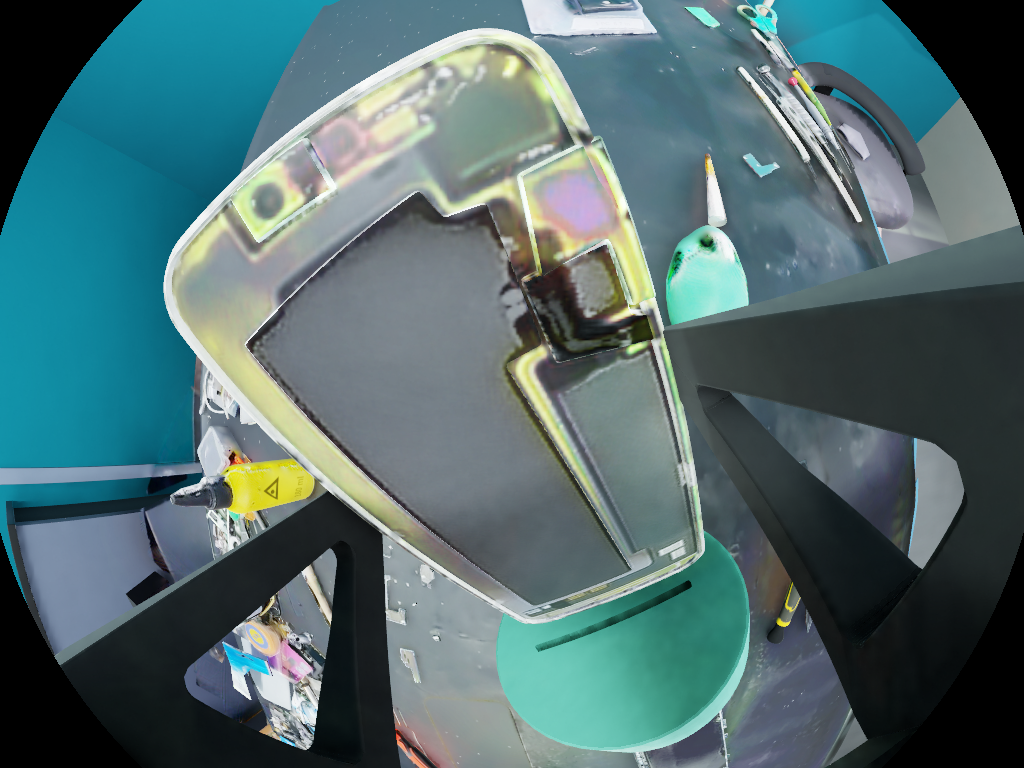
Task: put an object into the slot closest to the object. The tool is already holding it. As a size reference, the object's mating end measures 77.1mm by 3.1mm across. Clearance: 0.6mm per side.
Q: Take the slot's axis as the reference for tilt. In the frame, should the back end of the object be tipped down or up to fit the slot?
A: up

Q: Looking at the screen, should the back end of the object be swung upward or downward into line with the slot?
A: upward

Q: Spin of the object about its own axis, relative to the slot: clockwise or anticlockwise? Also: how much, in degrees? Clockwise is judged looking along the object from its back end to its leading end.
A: 2° clockwise

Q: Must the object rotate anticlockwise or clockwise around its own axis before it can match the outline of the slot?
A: anticlockwise

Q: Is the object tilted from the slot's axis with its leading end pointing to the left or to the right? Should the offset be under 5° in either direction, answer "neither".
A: neither

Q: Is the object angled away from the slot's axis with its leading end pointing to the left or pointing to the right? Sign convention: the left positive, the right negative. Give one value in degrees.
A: 3

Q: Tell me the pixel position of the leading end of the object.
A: (615, 596)

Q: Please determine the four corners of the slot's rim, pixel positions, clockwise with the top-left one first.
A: (534, 645), (688, 579), (692, 586), (536, 652)

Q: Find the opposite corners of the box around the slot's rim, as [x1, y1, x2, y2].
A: [534, 579, 692, 652]

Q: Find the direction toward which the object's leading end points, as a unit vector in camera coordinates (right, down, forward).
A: [0.43, 0.73, 0.54]

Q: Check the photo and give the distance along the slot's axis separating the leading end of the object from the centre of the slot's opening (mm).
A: 25

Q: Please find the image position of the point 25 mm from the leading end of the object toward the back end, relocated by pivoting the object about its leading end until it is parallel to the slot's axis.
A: (594, 569)

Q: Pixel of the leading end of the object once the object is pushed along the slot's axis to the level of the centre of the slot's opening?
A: (631, 617)
